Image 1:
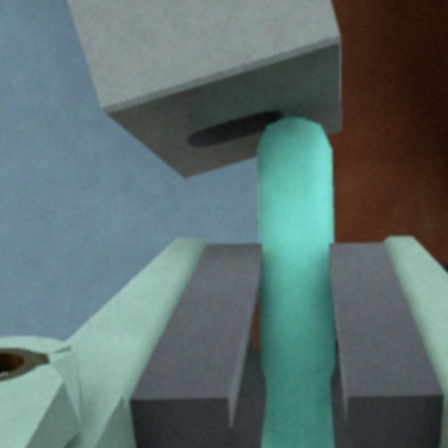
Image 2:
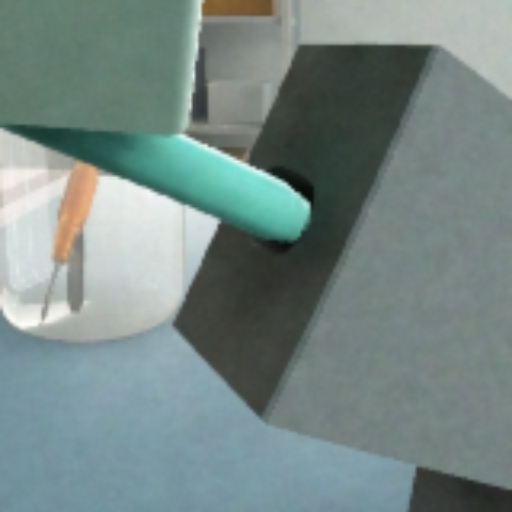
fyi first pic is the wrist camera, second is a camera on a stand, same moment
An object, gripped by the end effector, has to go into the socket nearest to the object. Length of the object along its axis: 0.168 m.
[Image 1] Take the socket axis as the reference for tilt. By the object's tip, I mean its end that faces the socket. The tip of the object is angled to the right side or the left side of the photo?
It is angled to the right side.
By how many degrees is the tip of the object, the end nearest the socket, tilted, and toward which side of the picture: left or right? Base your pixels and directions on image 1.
15.8° to the right
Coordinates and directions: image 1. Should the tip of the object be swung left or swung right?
It should be swung left.
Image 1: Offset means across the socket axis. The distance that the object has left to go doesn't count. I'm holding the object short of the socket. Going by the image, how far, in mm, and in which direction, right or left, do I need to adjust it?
8 mm, left
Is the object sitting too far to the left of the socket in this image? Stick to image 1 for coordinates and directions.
No
